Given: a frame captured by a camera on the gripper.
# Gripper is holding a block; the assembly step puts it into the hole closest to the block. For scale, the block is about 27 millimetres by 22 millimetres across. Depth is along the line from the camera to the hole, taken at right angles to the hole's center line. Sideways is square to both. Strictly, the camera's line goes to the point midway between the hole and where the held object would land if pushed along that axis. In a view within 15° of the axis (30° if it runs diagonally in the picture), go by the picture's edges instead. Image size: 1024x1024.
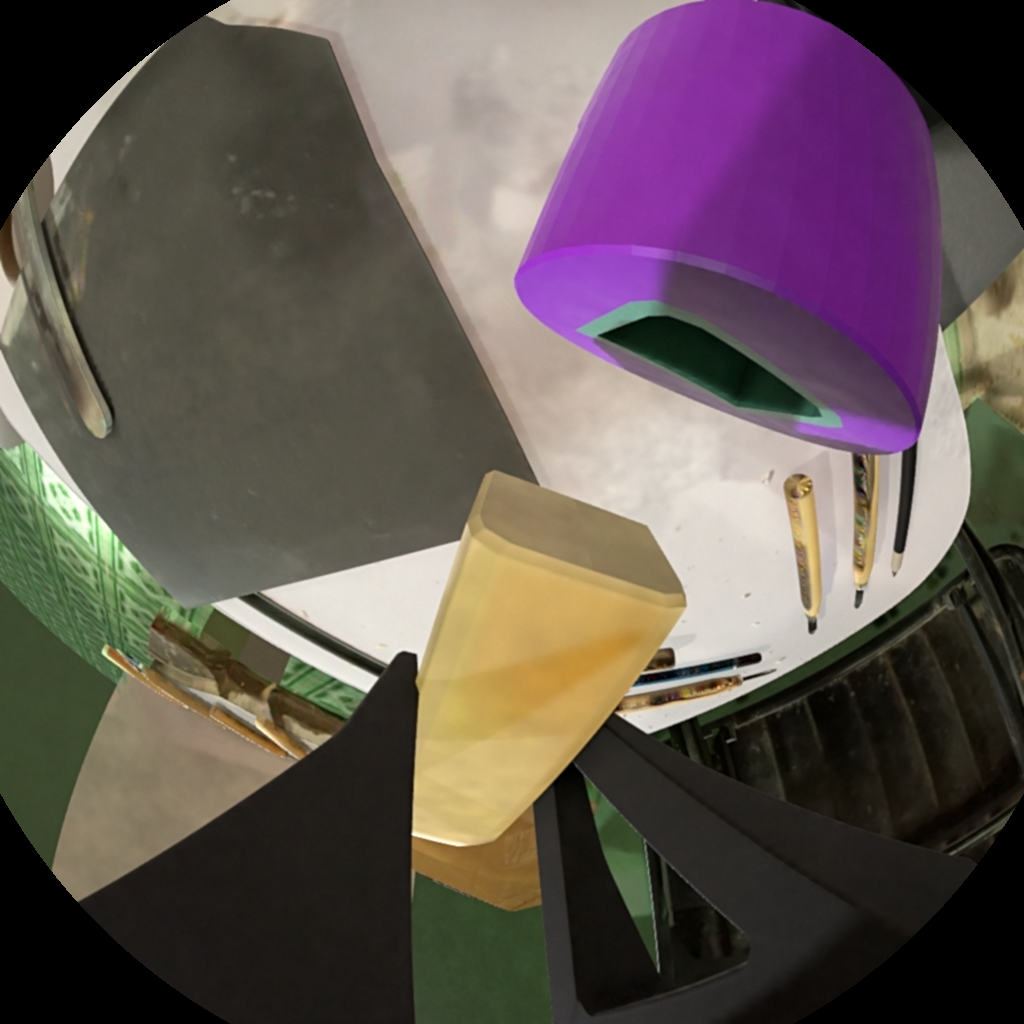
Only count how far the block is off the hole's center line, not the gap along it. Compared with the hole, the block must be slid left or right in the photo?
Right
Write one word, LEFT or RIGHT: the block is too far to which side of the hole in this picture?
LEFT
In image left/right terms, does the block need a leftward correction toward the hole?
No
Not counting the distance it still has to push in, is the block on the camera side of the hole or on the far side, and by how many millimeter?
On the camera side, 7.1 mm.
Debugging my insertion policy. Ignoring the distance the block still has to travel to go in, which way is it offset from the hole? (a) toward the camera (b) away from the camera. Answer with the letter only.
a
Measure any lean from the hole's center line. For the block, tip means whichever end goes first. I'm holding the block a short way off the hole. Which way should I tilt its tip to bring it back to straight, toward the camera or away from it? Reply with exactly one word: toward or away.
away
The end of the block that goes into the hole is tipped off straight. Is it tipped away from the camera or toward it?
toward
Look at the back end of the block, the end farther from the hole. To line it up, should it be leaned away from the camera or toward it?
Toward it
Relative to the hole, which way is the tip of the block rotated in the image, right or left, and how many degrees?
Right, 3 degrees
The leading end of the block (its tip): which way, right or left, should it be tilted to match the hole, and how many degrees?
Left, 3°
